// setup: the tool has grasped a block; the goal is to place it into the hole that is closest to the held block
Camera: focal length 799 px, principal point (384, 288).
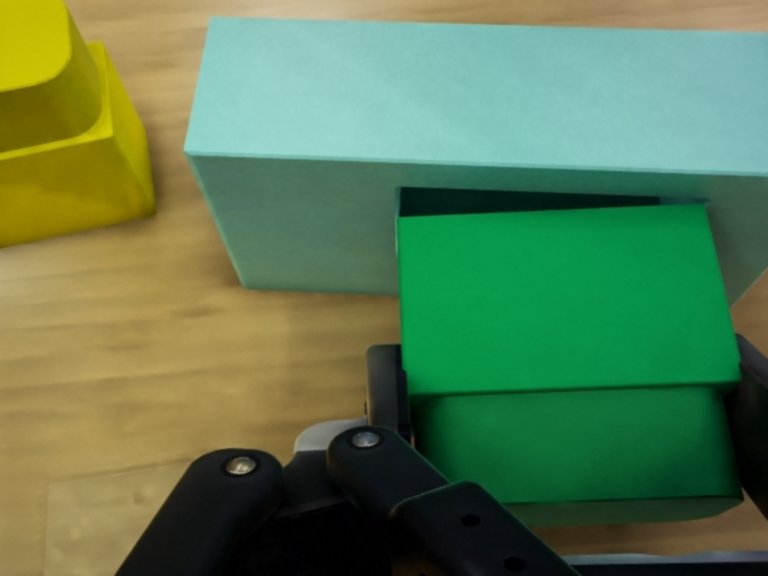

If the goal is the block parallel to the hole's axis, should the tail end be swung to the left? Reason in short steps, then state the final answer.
Leading end at (539, 245)
50 mm back along its center line: (568, 471)
If it were straight, that would be at (545, 470)
The difference has a component of 23.2 px to the right
At about 5.22 px/mm, that's 23.2 / 5.22 = 4.4 mm
Its tail end leans asin(4.4 / 50) = 5° that way, so its leading end points to the left
Answer: yes

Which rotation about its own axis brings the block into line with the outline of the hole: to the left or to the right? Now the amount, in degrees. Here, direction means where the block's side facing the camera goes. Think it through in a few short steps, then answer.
Across its leading end, its midline runs from (397, 252) to (683, 239)
Matched to the hole, that would run from (397, 251) to (682, 240)
So it's rolled about 1° to the left
Answer: right, 1 degree

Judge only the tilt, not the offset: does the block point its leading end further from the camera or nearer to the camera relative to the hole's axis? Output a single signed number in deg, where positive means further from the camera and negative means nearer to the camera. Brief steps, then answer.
If it were straight, the block would be seen about 62° from end-on
It's seen about 63° from end-on
Its tail end leans 63 - 62 = 1° further from the camera, so its leading end points nearer to the camera
Answer: -1

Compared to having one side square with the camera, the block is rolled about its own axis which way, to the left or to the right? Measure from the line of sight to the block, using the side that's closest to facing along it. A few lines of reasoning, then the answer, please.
Across its leading end, its midline runs from (397, 252) to (683, 239)
Square to the camera, that would run from (400, 264) to (689, 226)
So it's rolled about 11° to the right
Answer: right

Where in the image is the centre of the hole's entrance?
(540, 231)

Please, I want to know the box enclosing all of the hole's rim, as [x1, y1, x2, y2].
[394, 186, 713, 270]

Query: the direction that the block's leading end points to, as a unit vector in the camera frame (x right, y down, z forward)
[-0.03, -0.91, 0.42]

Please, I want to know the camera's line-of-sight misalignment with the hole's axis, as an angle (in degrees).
61 degrees

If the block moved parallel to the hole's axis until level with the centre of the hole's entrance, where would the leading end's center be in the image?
(539, 231)
